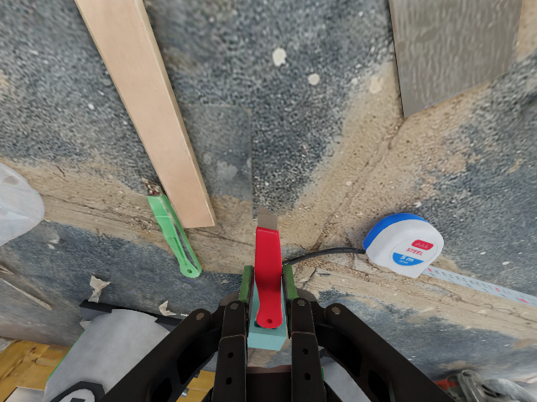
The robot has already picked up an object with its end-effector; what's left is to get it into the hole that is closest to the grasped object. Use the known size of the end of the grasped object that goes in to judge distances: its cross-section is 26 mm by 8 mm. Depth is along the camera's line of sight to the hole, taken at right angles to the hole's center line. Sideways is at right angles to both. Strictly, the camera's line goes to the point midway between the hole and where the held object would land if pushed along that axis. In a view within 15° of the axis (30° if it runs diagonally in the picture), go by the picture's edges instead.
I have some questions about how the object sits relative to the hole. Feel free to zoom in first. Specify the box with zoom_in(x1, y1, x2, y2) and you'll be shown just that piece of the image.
zoom_in(230, 250, 330, 350)
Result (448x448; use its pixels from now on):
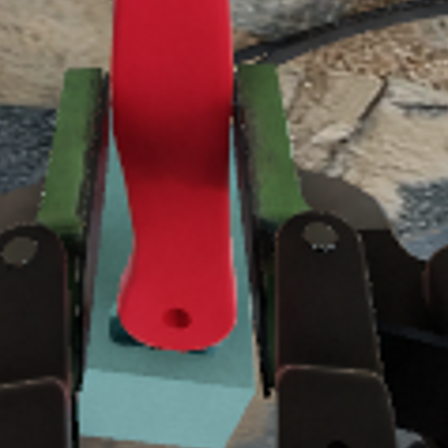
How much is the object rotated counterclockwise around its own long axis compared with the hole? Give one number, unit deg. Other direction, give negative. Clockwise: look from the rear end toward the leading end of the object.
-2
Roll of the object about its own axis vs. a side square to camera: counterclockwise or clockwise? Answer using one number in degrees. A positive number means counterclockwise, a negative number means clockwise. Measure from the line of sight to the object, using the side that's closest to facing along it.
-5
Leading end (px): [178, 335]
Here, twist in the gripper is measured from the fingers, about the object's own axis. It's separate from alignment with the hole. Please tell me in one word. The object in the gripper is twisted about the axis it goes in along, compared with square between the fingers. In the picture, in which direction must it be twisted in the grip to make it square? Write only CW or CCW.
CCW
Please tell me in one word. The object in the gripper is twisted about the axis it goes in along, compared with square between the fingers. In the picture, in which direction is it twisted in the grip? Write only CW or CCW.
CW
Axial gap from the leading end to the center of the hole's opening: 13.1 mm
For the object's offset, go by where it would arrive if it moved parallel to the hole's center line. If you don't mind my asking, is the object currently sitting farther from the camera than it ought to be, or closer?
closer
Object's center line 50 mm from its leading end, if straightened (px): [228, 213]
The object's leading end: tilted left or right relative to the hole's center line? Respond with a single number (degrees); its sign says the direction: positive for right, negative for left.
13
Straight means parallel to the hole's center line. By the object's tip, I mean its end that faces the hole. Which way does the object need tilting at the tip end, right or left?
Left
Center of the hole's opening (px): [165, 328]
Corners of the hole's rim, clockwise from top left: [111, 300], [219, 314], [220, 357], [107, 342]
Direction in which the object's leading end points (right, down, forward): [0.02, 0.89, 0.46]
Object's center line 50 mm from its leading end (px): [172, 191]
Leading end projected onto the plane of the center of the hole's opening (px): [167, 362]
